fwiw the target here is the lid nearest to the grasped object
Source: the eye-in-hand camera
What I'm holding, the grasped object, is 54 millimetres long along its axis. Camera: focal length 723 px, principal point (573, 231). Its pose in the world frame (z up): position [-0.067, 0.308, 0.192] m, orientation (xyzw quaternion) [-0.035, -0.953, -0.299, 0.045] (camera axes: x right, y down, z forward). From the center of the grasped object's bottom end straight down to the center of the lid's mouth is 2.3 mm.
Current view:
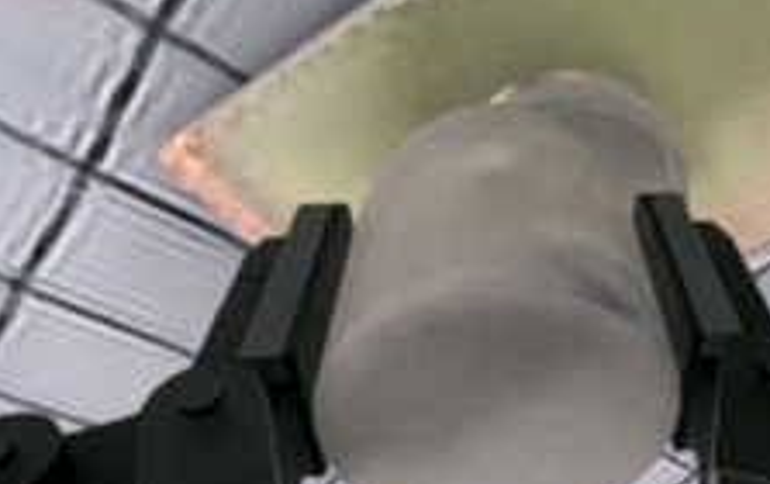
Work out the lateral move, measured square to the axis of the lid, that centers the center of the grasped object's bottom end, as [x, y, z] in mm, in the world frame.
[-14.8, 3.6, 0.0]
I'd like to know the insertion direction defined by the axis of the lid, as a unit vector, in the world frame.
[0.00, 0.00, -1.00]
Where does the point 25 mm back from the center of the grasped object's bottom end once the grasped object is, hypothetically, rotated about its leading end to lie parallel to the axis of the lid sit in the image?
(498, 289)
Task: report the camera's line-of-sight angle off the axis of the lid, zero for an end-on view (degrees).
33
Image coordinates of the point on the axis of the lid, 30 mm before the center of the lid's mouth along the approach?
(592, 308)
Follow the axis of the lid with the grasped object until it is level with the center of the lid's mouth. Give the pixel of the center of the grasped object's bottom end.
(495, 199)
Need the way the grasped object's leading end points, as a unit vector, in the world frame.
[0.00, 0.00, -1.00]
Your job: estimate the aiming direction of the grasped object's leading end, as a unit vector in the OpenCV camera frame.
[-0.10, -0.56, 0.82]
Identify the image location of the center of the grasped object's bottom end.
(495, 205)
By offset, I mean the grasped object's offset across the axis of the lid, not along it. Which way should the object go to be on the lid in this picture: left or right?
right
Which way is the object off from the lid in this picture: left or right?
left
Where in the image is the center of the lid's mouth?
(573, 207)
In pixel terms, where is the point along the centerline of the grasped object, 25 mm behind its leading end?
(498, 289)
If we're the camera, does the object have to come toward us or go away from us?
away from us
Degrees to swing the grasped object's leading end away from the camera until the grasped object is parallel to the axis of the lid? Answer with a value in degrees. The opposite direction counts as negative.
0
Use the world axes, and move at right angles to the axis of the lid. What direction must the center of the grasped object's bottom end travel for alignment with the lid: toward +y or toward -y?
+y
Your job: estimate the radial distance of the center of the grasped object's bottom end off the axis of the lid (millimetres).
15.3
